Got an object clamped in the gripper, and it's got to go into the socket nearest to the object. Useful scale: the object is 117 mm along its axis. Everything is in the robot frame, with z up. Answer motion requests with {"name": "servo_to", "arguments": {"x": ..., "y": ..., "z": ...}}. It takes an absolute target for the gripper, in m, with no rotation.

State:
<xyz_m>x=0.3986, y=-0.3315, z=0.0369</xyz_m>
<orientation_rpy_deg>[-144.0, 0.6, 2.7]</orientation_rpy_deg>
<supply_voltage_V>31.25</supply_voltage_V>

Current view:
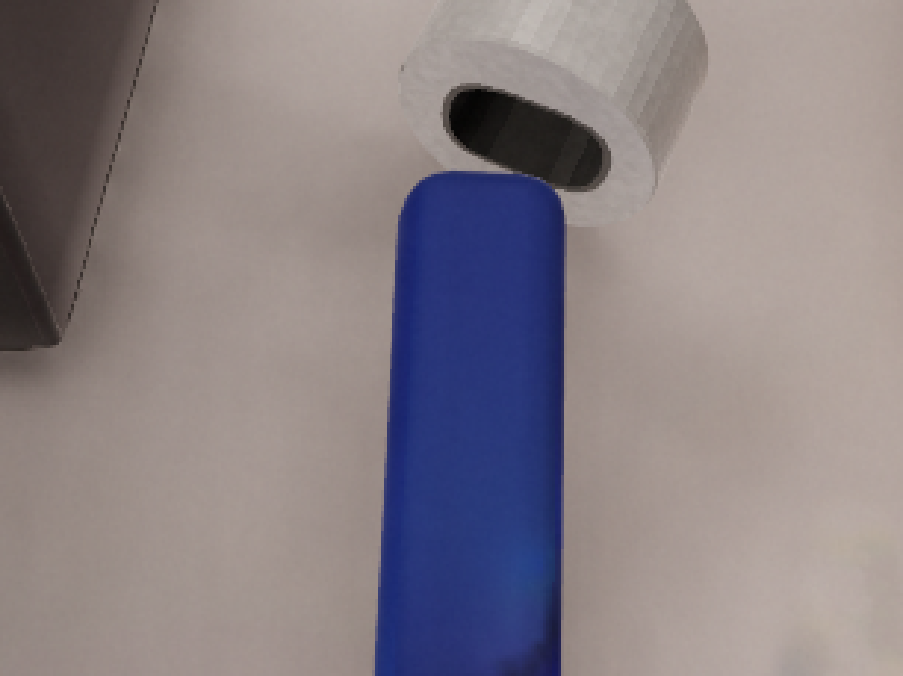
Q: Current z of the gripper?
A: 0.0369 m
